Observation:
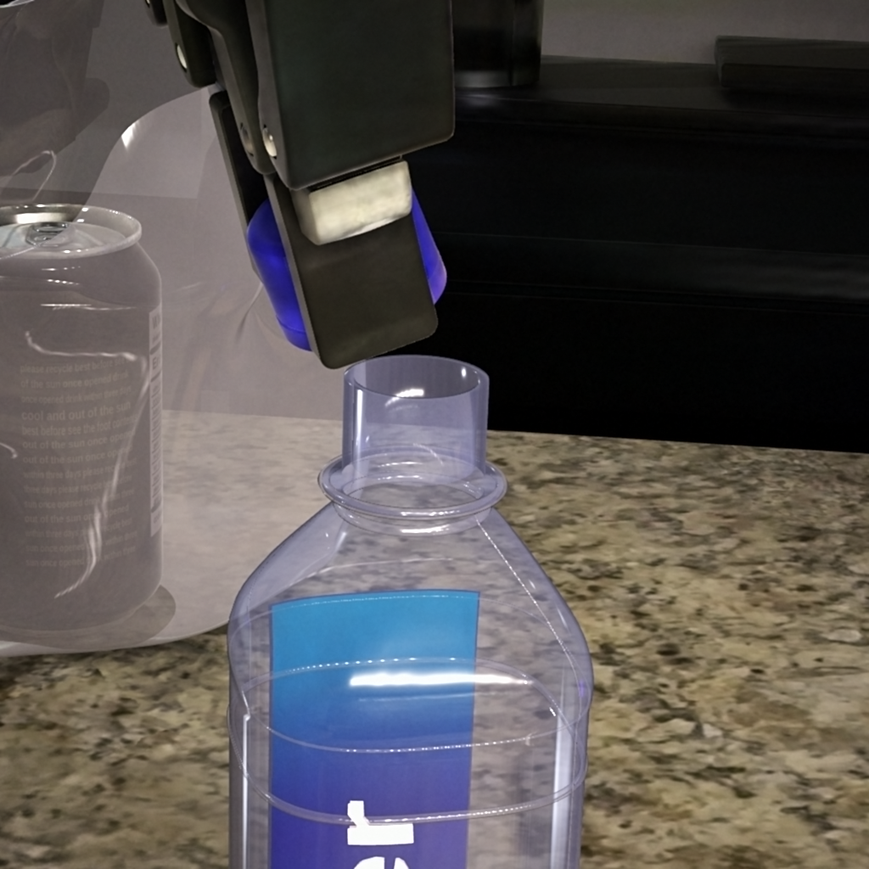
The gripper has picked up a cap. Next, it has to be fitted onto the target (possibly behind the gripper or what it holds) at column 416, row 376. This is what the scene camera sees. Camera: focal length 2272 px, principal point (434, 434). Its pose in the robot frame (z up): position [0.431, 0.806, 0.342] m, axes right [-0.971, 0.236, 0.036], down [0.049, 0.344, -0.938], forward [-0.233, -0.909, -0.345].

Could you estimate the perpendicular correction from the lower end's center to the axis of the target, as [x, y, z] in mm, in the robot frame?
[-6.1, 15.4, 0.0]

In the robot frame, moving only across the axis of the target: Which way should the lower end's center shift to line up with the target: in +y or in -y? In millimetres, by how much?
15 mm +y

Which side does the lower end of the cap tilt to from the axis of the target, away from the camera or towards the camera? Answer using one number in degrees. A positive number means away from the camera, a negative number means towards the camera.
14.3

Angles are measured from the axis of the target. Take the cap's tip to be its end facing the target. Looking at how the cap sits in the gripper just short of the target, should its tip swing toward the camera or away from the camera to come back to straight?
Its tip should swing 14.3° toward the camera.

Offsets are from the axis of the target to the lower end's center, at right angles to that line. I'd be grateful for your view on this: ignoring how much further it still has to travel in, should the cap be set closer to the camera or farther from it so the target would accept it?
closer

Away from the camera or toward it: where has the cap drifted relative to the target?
Away from it

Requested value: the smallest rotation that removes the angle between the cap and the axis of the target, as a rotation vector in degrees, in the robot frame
[9, -23, 0]

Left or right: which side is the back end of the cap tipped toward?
Left

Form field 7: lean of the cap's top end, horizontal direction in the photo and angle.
Left, 20.6°

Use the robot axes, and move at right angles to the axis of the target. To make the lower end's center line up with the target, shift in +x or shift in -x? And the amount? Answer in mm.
6 mm -x

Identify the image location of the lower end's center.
(364, 301)

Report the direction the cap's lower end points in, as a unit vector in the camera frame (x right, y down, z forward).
[0.32, 0.78, 0.54]

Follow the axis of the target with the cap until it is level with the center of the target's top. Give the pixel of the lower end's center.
(363, 350)

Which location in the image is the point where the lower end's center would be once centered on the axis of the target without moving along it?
(418, 326)
